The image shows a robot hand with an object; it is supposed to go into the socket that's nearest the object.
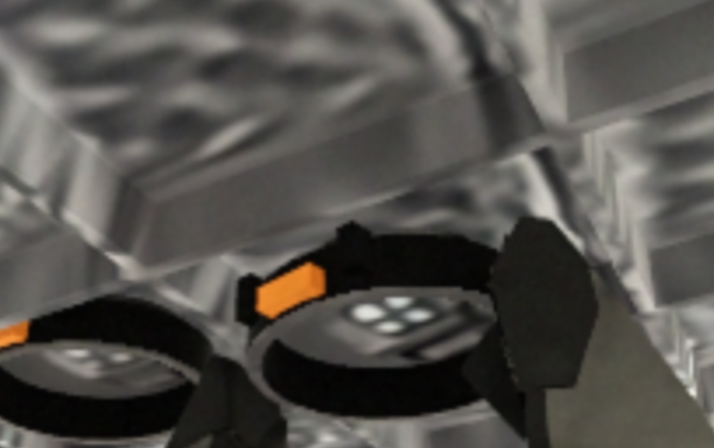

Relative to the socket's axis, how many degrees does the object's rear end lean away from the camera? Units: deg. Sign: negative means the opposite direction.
1
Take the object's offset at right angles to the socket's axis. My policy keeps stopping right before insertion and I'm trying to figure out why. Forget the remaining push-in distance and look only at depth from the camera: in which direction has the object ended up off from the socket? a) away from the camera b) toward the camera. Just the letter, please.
b
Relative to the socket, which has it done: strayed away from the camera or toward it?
toward
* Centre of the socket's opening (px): [413, 295]
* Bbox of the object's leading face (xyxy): [258, 222, 524, 357]
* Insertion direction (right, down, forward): [-0.06, -0.78, 0.63]
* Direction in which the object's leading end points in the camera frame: [-0.05, -0.78, 0.62]
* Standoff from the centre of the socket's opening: 3.4 mm
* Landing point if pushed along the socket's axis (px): [390, 280]
